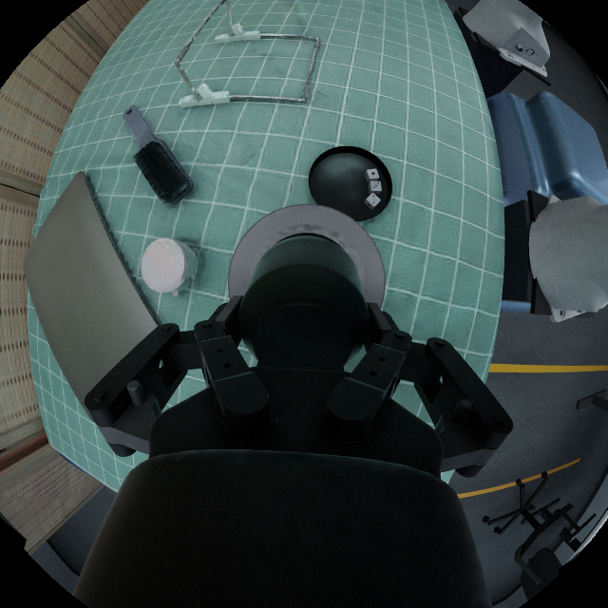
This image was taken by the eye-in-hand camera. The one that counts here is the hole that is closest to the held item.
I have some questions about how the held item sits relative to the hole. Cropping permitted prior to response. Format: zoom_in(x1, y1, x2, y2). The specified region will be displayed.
zoom_in(170, 180, 370, 380)
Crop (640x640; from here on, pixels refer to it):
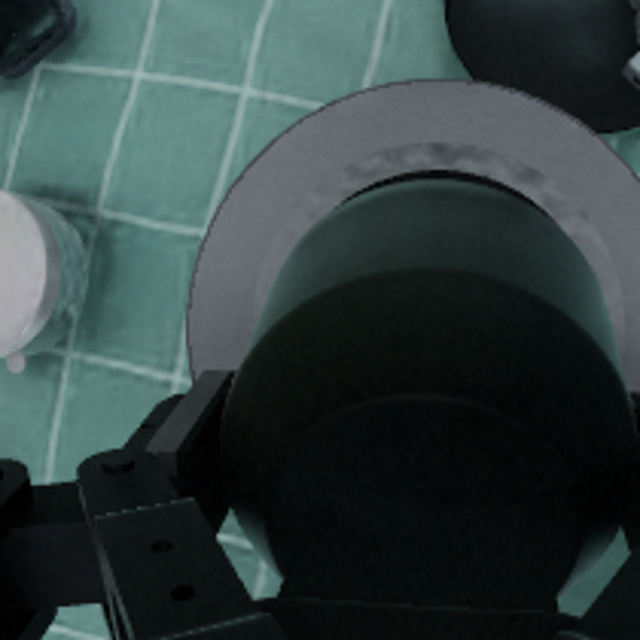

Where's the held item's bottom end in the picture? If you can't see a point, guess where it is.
(436, 351)

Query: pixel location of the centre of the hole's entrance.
(438, 326)

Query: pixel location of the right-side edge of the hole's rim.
(597, 327)

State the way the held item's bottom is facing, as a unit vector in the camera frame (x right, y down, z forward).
[0.04, -0.45, 0.89]

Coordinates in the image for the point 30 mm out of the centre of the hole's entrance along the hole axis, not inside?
(437, 322)

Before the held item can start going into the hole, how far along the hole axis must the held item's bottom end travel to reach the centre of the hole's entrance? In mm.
Unclear from nearly end-on: probably 15 to 35 mm. A side view would settle it.

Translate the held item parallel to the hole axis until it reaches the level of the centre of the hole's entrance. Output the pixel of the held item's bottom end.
(436, 351)

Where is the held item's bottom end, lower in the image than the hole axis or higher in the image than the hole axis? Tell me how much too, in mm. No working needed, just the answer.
lower, 5.9 mm

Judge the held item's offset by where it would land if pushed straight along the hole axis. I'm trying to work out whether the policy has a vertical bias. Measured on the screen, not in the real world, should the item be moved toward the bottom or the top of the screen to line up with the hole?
Top

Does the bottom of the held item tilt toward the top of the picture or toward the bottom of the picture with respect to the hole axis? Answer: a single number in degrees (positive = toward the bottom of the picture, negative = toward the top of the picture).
-23.6

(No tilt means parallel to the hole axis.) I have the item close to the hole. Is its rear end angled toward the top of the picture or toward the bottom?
Bottom
